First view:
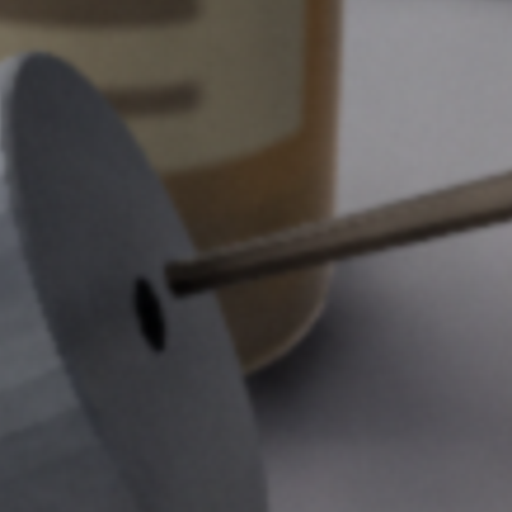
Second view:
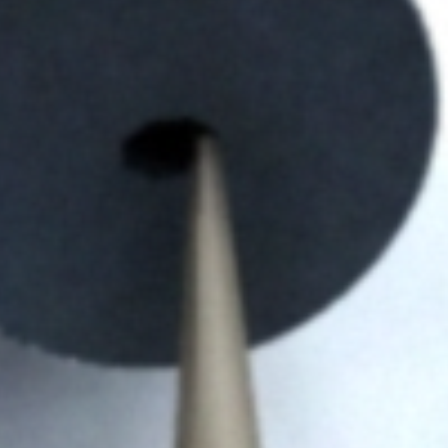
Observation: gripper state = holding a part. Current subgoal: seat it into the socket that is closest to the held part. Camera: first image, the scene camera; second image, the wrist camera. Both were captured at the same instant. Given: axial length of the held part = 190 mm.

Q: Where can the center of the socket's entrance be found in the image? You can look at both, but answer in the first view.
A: x=149, y=314
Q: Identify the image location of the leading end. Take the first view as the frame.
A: x=171, y=280
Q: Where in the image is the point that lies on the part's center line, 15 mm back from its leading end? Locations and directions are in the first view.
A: x=352, y=235
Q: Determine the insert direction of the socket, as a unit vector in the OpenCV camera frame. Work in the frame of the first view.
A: [-0.89, 0.35, 0.29]
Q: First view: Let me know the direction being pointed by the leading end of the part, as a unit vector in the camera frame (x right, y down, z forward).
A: [-0.91, 0.21, 0.37]
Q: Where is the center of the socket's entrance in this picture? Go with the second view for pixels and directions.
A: x=170, y=148
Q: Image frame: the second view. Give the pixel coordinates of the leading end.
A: x=206, y=150
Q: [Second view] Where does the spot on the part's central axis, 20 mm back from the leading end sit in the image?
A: x=212, y=314
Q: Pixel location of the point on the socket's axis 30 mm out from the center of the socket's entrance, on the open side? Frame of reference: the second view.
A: x=237, y=372
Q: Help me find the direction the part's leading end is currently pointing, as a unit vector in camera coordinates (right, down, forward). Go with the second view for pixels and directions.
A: [-0.01, -0.68, 0.73]
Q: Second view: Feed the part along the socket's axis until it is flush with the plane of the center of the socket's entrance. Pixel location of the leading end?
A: x=201, y=137
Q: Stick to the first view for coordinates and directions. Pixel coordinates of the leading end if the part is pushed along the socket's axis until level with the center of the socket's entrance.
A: x=147, y=290
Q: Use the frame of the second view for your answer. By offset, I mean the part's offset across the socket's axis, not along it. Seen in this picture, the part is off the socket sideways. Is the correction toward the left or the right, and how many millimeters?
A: Toward the left, 3 mm
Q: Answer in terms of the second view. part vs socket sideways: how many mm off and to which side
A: 3 mm, right
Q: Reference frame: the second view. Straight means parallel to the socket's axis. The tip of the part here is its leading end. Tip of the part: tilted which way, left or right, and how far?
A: 9° to the right
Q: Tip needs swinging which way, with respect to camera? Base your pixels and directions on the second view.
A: Away from the camera.
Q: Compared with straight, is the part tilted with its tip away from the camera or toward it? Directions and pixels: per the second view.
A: It's tilted with its tip toward the camera.
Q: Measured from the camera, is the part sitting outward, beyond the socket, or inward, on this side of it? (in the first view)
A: Outward
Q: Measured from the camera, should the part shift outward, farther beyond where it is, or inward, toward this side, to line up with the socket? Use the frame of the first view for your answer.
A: Inward
